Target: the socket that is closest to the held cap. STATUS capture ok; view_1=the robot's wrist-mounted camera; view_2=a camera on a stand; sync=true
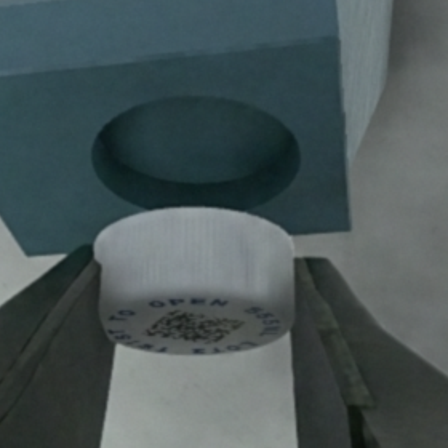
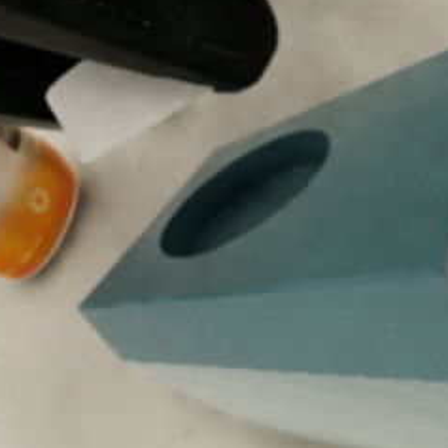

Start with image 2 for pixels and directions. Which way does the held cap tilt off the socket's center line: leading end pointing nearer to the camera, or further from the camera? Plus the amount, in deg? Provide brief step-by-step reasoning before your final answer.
If it were straight, the held cap would be seen about 84° from end-on
It's seen about 88° from end-on
Its back end leans 88 - 84 = 4° further from the camera, so its leading end points nearer to the camera
Final answer: 4° nearer
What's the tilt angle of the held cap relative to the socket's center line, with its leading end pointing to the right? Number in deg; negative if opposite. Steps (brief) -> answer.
Leading end at (162, 115)
10 mm back along its center line: (130, 61)
If it were straight, that would be at (125, 64)
The difference has a component of 5.9 px to the right
At about 6.22 px/mm, that's 5.9 / 6.22 = 0.9 mm
Its back end leans asin(0.9 / 10) = 5° that way, so its leading end points to the left
Final answer: -5
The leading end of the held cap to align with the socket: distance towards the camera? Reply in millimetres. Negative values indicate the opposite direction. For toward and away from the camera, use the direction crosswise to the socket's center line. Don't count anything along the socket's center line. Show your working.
Image 2: leading end at (162, 115), socket at (239, 189)
Image 1: leading end at (194, 249), socket at (196, 162)
Let g be the gap along the axis, d the offset away from image 2's camera, and s the offset to the right in image 2
s ≈ -3.1 mm
In image 2 it looks 17.2 mm out along the axis: 0.95 g + 0.32 d + 0.01 s = 17.2
In image 1 it looks -0.1 mm across the axis (right is positive): 0.82 d - 0.57 s = -0.1
Solving: g = 18.9 mm, d = -2.3 mm
Final answer: -2.3
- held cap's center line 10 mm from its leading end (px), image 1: (193, 312)
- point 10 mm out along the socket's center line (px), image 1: (195, 213)
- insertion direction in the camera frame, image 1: [0.00, -0.84, 0.54]
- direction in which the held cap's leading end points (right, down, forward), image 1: [-0.01, -0.90, 0.43]
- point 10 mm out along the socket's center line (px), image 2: (206, 144)
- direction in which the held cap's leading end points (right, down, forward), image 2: [0.51, 0.85, 0.14]
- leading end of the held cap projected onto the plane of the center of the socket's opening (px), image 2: (227, 203)
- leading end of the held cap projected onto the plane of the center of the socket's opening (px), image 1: (195, 148)
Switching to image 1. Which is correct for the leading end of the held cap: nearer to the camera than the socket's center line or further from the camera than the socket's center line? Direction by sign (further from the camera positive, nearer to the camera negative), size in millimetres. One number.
-3.8
